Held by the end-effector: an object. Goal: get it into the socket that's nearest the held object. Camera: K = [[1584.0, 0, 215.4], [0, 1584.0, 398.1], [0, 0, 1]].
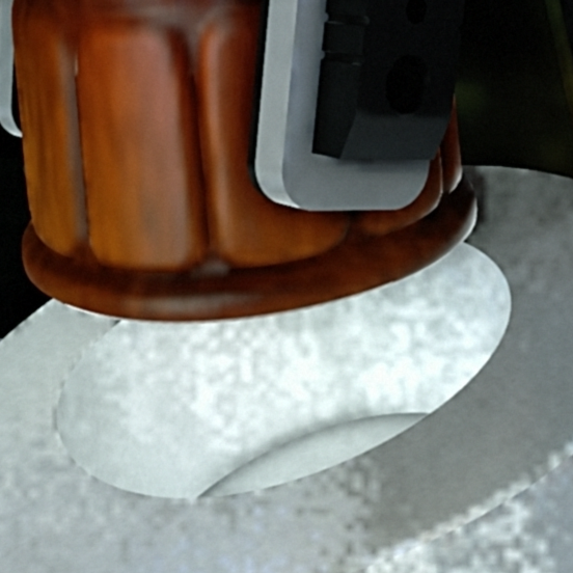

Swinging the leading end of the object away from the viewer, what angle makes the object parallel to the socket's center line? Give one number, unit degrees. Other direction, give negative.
5
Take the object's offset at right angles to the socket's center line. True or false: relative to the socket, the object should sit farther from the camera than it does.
False
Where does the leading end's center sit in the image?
(249,239)
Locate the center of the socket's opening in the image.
(277,348)
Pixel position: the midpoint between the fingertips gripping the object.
(189,145)
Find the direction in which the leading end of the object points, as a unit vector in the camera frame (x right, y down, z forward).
[0.12, 0.90, 0.42]
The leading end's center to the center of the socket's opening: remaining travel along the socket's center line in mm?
13.2 mm
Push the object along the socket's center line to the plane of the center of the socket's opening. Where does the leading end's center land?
(277,319)
